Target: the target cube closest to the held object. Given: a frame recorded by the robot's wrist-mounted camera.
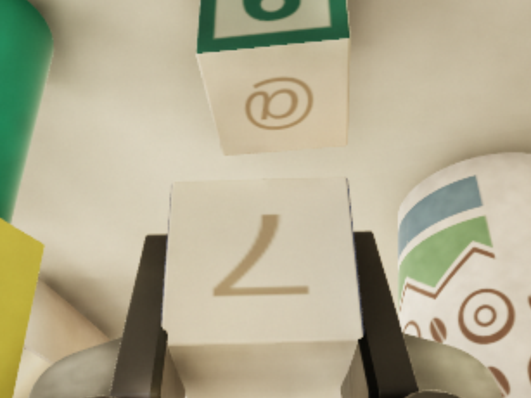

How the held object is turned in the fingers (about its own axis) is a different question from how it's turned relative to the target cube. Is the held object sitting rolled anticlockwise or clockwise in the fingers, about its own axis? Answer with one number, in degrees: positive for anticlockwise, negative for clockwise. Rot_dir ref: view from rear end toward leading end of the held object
1
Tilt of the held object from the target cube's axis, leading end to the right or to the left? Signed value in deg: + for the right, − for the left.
-1
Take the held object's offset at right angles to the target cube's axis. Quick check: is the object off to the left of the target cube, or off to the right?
It's off to the left.
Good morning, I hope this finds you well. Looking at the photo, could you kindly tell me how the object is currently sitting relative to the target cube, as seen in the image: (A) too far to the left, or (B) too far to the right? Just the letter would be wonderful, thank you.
A
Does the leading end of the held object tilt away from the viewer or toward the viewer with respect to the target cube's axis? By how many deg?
0°
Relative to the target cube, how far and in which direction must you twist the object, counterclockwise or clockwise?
Twist it 5° counterclockwise.
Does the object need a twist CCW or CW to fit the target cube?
It needs a 5° twist CCW.
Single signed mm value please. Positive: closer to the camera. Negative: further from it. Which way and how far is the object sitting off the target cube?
-1.7
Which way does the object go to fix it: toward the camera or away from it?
Toward the camera, 1.7 mm.
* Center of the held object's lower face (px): (261, 227)
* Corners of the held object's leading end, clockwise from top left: (170, 179), (348, 174), (333, 264), (194, 268)
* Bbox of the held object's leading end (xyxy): [170, 174, 348, 268]
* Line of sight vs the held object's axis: 56°
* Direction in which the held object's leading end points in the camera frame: [-0.01, -0.89, 0.46]
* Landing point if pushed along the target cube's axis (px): (261, 111)
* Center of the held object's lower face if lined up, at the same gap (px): (280, 221)
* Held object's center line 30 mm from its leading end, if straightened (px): (261, 375)
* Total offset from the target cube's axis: 4.1 mm
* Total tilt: 1°
